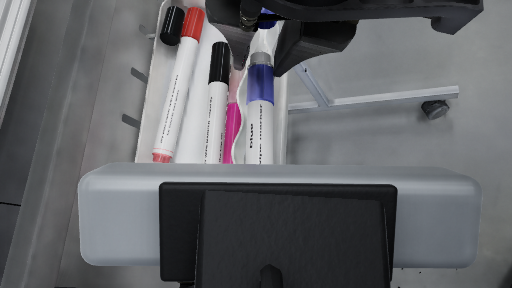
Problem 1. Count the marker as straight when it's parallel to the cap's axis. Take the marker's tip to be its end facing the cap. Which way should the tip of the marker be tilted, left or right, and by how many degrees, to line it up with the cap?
Right, 5 degrees
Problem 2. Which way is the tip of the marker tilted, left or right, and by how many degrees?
Left, 5 degrees
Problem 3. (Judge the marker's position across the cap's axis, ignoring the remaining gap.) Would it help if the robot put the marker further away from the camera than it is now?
No
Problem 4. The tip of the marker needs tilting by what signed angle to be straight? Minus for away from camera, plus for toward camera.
-7°
